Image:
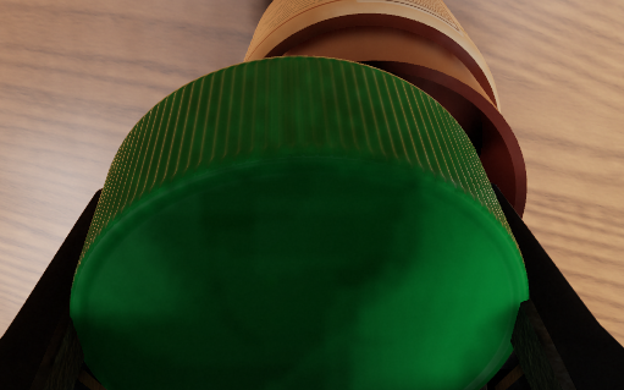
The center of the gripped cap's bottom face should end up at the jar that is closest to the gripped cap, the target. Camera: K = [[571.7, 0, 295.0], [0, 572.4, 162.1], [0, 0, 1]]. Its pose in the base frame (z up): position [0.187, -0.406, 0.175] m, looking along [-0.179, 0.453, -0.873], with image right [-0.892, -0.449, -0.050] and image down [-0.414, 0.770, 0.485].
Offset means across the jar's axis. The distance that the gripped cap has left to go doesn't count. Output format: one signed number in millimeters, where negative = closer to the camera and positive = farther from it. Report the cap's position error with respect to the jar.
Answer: -1
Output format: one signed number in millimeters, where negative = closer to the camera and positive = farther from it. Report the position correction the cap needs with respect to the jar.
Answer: 1
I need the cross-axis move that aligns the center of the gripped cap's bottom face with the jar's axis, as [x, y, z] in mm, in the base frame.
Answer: [-12.6, -5.8, 0.0]
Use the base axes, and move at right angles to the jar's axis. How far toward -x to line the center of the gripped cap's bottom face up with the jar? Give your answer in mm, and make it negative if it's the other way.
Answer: +13
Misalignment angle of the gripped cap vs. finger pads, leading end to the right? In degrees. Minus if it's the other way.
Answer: -1
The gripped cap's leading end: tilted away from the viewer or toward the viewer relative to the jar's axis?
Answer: Toward
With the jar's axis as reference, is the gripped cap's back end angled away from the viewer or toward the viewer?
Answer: Away
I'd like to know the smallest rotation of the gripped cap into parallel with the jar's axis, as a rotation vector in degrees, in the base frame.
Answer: [4, 7, 0]
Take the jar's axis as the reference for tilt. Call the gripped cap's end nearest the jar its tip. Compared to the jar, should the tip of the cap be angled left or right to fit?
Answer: Right.
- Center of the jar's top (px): (369, 206)
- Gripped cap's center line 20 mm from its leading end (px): (300, 314)
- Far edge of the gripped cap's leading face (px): (302, 342)
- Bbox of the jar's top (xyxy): [219, 60, 525, 319]
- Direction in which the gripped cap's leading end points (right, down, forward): [-0.03, -0.59, 0.81]
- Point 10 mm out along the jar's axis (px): (373, 237)
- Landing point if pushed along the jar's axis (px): (298, 202)
